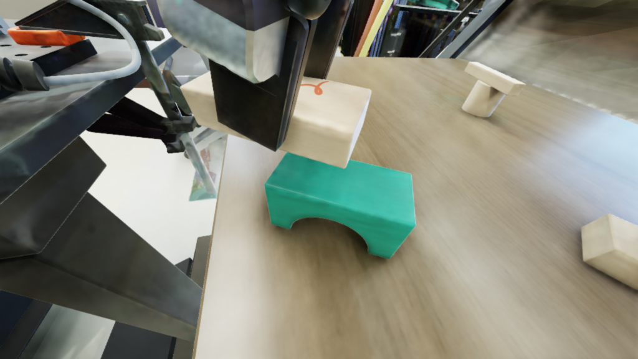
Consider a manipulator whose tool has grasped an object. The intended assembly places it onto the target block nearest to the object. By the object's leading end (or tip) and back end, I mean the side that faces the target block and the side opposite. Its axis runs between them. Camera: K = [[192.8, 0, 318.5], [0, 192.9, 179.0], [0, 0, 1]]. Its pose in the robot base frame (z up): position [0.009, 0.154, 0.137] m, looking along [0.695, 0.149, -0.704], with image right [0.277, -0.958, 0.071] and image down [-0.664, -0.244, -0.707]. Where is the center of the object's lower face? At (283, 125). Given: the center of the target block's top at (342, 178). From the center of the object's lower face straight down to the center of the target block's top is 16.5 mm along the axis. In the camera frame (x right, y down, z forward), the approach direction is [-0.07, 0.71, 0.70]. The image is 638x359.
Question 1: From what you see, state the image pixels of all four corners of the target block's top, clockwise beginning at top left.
(290, 144), (412, 172), (417, 227), (261, 185)
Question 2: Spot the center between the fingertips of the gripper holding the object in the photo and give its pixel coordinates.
(274, 110)
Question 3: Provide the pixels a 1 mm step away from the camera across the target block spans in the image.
1.6
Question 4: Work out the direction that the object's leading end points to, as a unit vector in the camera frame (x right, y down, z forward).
[-0.05, 0.64, 0.77]
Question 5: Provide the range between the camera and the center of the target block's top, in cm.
8.3 cm
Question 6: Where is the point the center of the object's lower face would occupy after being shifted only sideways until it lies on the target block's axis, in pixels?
(349, 146)
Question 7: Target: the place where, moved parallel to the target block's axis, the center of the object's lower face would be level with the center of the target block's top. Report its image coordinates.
(285, 157)
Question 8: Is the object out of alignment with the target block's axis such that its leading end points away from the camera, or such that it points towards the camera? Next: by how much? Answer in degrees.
5 degrees away
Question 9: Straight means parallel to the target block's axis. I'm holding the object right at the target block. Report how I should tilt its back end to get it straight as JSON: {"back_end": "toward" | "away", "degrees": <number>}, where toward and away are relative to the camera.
{"back_end": "away", "degrees": 5}
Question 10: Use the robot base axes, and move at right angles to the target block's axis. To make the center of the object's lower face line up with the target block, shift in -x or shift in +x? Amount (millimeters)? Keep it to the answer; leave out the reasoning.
4.7 mm -x
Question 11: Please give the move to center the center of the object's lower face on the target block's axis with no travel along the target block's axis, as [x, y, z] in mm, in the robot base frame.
[-4.7, -28.3, 0.0]
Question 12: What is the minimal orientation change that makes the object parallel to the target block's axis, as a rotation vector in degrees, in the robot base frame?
[0, 5, 0]
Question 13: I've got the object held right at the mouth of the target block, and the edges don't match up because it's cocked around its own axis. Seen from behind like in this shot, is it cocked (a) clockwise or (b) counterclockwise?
a
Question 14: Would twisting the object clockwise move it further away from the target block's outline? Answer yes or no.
Yes
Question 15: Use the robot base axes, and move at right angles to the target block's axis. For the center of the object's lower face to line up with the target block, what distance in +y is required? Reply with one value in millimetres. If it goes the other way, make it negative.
-28.3
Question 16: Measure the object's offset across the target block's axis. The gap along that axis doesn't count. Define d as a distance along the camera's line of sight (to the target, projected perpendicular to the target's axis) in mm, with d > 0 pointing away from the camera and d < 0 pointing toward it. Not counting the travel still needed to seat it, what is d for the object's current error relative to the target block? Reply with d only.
11.8
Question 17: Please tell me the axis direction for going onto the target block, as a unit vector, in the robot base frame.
[0.00, 0.00, -1.00]
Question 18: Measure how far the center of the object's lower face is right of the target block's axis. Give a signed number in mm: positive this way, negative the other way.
-26.1
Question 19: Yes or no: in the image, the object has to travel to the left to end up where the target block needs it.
No
